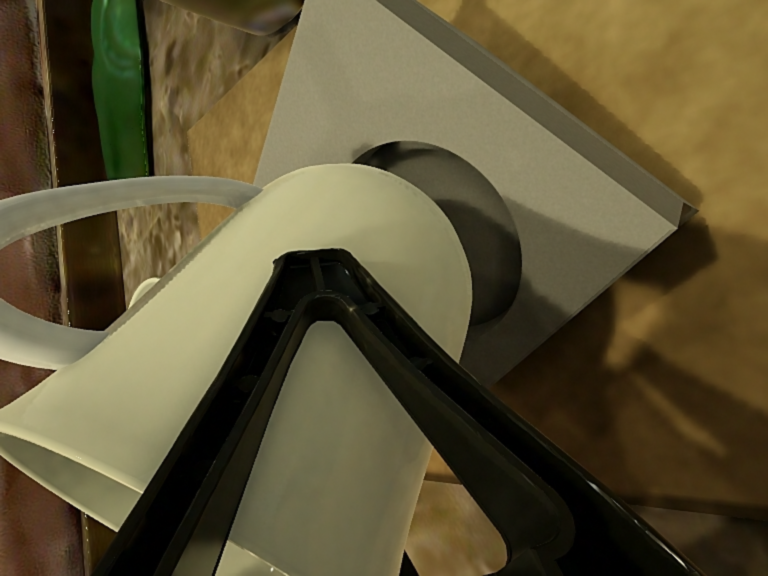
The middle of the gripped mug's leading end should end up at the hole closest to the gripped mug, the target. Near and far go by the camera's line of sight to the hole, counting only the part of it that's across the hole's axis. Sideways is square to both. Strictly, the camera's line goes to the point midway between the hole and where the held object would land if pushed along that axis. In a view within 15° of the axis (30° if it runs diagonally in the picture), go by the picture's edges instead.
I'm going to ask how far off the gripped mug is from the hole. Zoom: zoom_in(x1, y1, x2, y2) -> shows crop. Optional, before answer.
zoom_in(180, 60, 650, 530)
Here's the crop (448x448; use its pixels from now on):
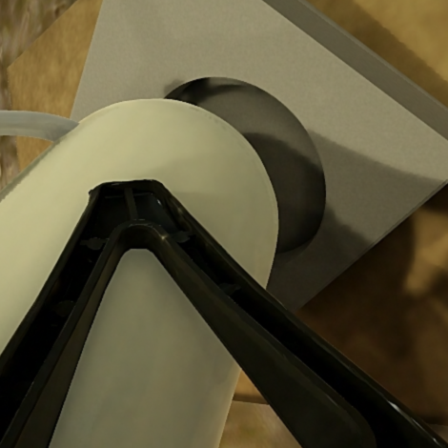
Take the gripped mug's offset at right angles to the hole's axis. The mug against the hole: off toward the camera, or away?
away
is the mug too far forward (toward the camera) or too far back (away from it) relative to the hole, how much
too far back, 4 mm
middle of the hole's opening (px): (224, 182)
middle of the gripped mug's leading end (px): (181, 180)
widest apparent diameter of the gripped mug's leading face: 187 px
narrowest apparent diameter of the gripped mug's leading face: 129 px
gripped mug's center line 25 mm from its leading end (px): (151, 230)
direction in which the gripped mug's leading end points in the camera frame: [0.37, -0.68, 0.64]
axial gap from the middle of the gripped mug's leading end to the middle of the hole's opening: 14 mm
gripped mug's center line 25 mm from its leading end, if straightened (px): (136, 211)
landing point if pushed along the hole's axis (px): (203, 166)
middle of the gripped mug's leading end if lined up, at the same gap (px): (203, 198)
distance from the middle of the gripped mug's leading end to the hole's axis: 10 mm
